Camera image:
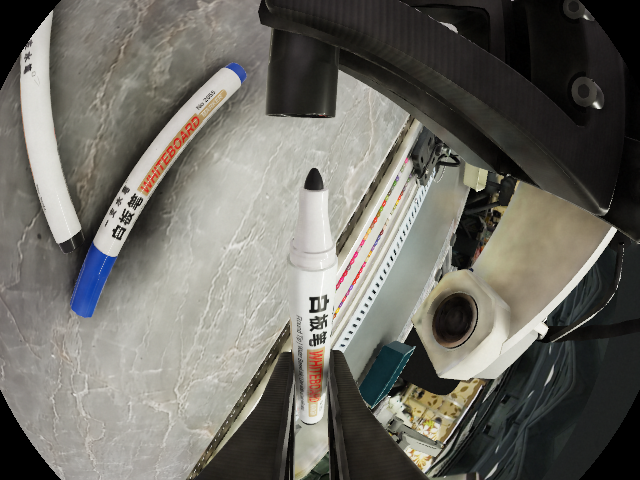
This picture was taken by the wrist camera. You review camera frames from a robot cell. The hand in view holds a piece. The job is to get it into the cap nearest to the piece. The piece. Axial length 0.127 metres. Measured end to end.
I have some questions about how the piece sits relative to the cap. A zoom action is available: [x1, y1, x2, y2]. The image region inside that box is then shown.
[230, 60, 450, 280]
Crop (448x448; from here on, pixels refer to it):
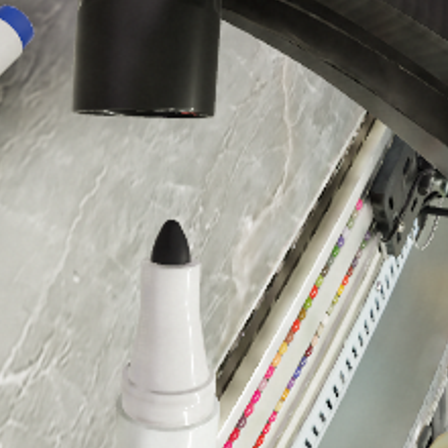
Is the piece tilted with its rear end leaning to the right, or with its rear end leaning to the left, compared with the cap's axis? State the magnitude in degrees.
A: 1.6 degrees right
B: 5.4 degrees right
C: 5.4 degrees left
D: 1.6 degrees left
A
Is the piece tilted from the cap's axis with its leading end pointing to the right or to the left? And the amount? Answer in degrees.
Left, 1.6 degrees
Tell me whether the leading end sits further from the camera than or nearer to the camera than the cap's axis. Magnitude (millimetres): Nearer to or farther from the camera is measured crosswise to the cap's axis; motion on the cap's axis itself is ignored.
Unclear from this view: probably between 5.0 mm nearer and 9.0 mm further. A closer look or another angle would help.
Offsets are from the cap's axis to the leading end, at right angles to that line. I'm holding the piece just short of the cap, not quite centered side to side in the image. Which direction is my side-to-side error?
Rightward.
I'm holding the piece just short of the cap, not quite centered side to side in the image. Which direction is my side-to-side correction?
Leftward.
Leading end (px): (171, 219)
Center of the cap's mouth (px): (142, 114)
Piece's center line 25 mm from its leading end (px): (167, 410)
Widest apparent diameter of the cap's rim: 125 px
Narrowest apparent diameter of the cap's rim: 7 px
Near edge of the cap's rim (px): (140, 110)
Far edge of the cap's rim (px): (144, 117)
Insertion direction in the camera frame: [0.06, -0.90, -0.44]
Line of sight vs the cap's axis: 87.0 degrees
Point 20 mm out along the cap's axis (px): (135, 303)
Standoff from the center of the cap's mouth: 11.5 mm
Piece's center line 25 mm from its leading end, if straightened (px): (162, 410)
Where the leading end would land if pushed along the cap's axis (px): (177, 118)
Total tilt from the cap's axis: 1.6 degrees
